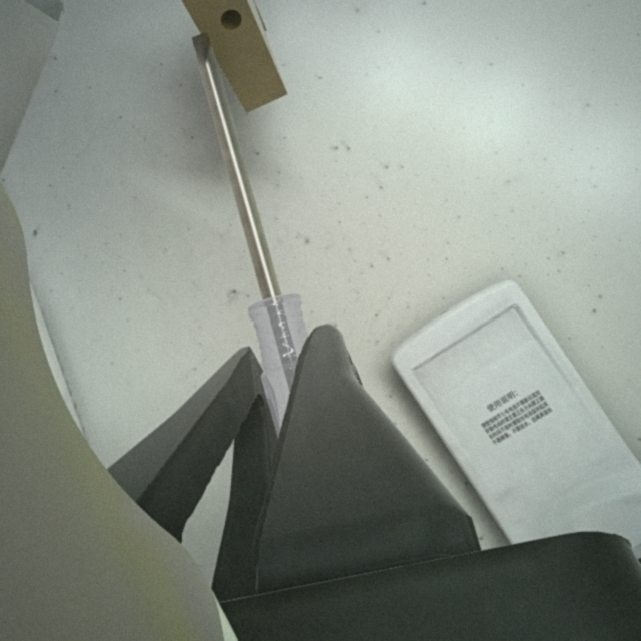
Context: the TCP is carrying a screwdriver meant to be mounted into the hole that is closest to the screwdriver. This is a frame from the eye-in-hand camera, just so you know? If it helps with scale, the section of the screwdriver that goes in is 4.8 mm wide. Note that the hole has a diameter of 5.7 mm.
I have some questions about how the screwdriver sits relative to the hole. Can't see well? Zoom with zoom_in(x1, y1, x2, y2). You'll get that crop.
zoom_in(90, 0, 290, 200)
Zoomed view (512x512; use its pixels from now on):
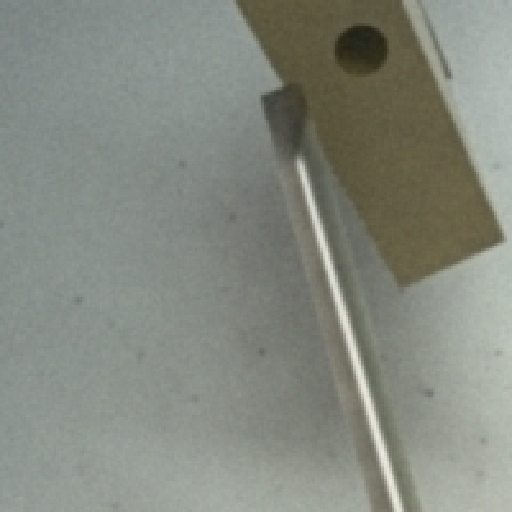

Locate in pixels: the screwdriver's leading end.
(280, 89)

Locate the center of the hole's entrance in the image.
(361, 50)

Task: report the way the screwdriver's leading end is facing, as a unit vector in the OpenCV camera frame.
[-0.27, -0.96, 0.08]

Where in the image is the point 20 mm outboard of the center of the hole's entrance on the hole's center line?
(408, 189)

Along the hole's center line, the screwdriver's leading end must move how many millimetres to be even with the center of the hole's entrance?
6.1 mm

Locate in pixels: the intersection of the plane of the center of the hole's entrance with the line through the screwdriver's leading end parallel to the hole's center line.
(268, 48)

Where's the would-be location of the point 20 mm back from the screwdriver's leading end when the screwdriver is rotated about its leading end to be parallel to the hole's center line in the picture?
(325, 236)

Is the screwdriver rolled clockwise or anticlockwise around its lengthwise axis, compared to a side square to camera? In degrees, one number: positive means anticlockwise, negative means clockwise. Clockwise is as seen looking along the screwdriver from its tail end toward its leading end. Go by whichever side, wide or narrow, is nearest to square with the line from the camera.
14

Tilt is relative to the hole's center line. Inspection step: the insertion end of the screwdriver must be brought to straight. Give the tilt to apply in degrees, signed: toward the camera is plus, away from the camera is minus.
-15°

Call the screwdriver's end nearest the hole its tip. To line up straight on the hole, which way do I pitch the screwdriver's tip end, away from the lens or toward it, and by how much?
Away from the lens, 15°

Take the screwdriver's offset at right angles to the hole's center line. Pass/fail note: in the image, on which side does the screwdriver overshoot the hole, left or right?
Left

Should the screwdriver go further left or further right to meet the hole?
right

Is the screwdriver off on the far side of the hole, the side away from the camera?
No
